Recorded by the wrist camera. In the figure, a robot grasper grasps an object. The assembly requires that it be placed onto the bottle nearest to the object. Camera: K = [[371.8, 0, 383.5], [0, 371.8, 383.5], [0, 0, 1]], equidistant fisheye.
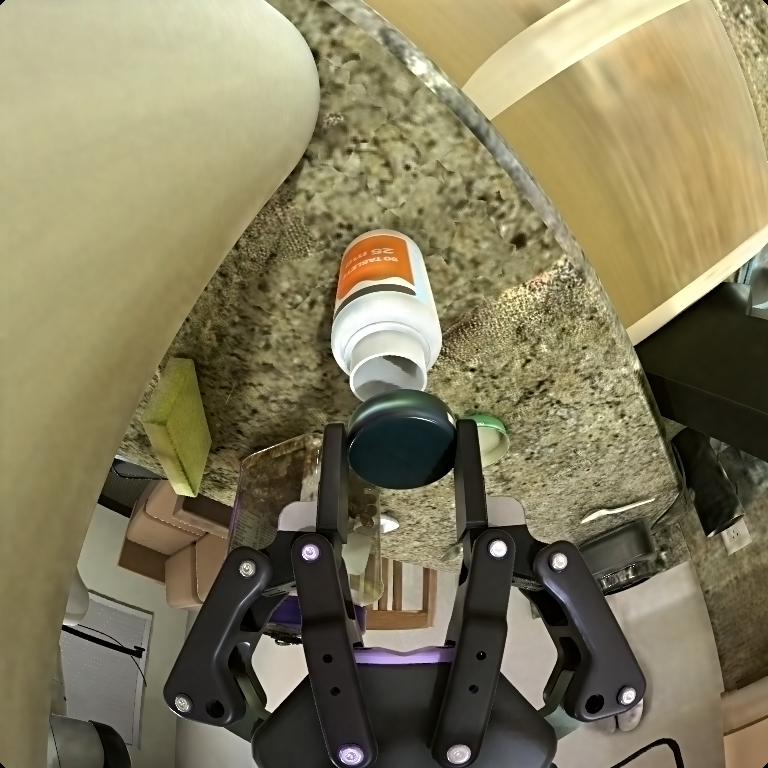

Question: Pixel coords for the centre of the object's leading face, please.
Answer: (402, 430)
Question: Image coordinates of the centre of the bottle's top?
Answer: (388, 382)
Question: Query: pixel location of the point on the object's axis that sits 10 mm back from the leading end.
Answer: (403, 450)
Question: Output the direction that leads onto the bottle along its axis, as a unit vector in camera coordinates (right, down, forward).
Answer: [-0.03, -0.71, 0.70]
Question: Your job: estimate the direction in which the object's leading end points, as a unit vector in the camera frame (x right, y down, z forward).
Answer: [-0.01, -0.61, 0.79]
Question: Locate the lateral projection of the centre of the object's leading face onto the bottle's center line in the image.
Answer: (390, 425)
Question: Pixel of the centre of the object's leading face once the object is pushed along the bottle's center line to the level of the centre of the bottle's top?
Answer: (398, 387)
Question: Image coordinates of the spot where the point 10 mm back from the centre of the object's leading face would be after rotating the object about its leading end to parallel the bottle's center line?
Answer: (403, 452)
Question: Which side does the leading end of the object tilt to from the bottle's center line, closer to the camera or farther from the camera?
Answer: Farther
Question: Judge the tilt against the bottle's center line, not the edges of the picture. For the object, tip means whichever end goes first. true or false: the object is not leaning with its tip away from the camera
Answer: false
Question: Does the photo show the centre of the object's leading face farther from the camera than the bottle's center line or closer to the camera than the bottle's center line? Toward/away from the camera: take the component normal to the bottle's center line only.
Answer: Farther
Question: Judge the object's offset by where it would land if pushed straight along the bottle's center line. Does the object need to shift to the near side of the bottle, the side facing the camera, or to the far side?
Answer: near
